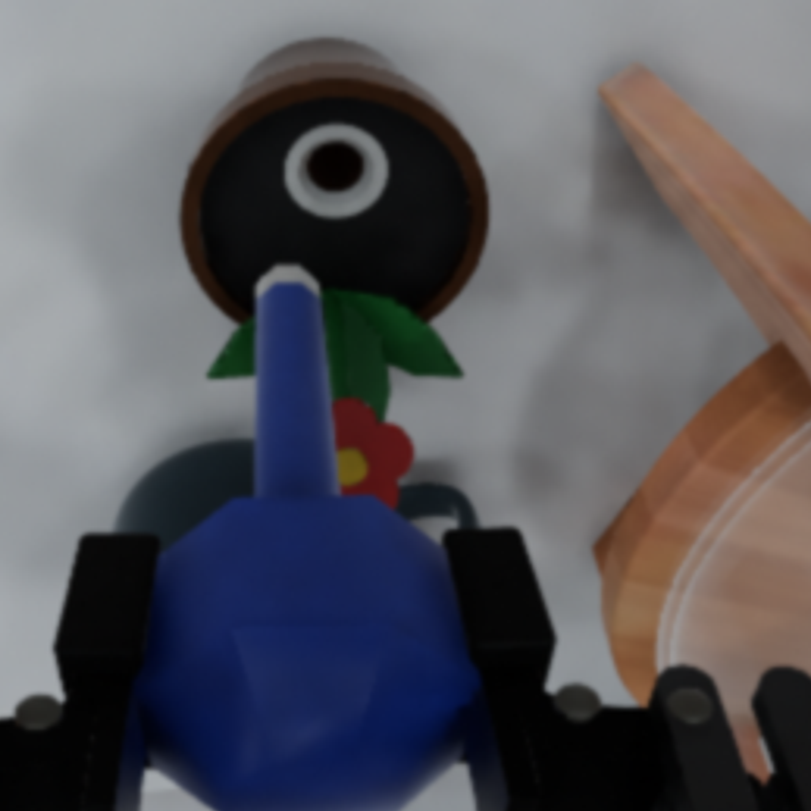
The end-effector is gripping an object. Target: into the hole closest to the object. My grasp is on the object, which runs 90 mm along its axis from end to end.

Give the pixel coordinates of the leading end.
(287, 287)
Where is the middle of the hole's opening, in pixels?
(336, 172)
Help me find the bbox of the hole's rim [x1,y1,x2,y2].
[301, 139, 371, 203]
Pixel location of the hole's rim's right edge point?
(371, 169)
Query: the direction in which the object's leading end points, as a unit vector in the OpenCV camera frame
[-0.03, -0.57, 0.82]
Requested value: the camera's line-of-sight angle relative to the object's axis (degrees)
31
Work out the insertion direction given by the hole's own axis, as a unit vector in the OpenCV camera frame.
[-0.01, -0.58, 0.81]
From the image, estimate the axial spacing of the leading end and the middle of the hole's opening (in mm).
53.9
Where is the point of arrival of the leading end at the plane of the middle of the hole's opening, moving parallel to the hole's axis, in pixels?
(285, 153)
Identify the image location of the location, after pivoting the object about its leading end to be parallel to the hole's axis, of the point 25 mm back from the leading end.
(288, 381)
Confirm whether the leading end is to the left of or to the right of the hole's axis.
Left
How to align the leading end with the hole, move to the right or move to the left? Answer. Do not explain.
Right
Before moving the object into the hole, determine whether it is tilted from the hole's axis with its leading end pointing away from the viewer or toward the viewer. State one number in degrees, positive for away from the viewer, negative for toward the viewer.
1
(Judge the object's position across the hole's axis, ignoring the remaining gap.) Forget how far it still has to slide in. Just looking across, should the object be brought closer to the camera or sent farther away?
farther away
